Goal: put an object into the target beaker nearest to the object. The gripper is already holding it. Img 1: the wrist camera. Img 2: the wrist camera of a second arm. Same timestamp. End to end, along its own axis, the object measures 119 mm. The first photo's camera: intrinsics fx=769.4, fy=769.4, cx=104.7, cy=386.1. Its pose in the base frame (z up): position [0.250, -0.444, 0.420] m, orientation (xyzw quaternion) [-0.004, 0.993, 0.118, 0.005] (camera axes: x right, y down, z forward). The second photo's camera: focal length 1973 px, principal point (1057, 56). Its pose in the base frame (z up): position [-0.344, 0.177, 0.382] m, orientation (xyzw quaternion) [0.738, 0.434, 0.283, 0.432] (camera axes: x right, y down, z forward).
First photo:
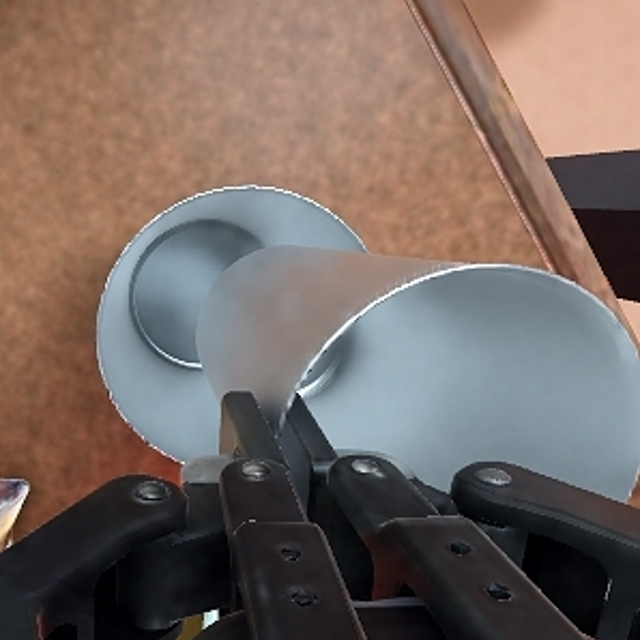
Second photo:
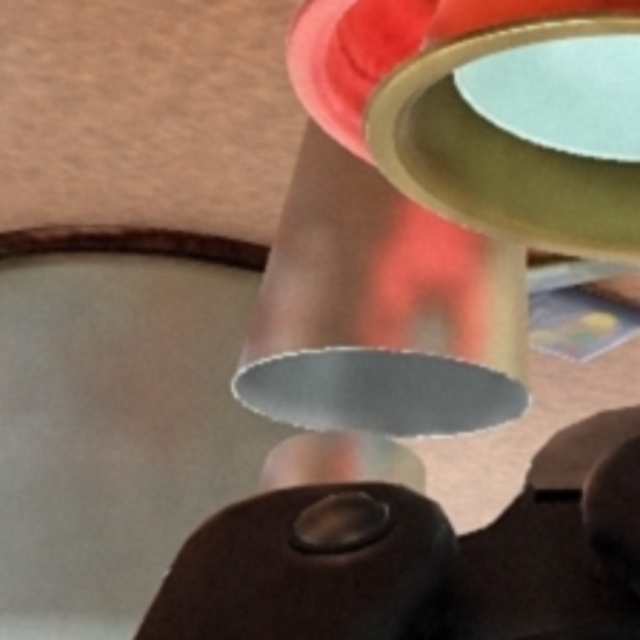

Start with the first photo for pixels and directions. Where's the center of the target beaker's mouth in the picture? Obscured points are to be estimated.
(242, 336)
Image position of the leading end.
(275, 328)
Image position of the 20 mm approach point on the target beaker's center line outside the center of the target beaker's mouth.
(251, 345)
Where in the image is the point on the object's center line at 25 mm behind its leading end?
(300, 346)
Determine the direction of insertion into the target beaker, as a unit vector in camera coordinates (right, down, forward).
[0.01, -0.23, 0.97]
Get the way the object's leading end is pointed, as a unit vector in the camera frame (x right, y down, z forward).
[-0.11, -0.30, 0.95]
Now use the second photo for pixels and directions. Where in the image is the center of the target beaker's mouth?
(384, 396)
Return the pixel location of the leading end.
(349, 458)
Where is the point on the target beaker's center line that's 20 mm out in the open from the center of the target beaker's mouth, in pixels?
(378, 445)
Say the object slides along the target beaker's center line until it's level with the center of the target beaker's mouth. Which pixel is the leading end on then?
(357, 394)
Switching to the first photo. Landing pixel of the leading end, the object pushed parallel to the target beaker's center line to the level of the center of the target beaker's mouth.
(261, 317)
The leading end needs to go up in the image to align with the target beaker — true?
no
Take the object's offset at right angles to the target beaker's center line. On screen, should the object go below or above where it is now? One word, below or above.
below
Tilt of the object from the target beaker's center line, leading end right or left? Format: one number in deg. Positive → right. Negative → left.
-7
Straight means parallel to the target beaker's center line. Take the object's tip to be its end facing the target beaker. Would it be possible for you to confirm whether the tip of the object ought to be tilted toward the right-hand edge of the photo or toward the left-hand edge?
It ought to be tilted toward the right-hand edge.
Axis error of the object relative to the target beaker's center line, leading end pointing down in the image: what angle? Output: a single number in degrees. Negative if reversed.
-4
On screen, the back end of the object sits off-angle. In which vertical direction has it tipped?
Down
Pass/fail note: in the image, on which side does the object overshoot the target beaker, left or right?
Right
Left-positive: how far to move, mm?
7.2 mm
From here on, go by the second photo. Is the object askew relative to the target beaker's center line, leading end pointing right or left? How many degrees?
2° right
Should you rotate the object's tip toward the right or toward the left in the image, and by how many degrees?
Toward the left, 2°
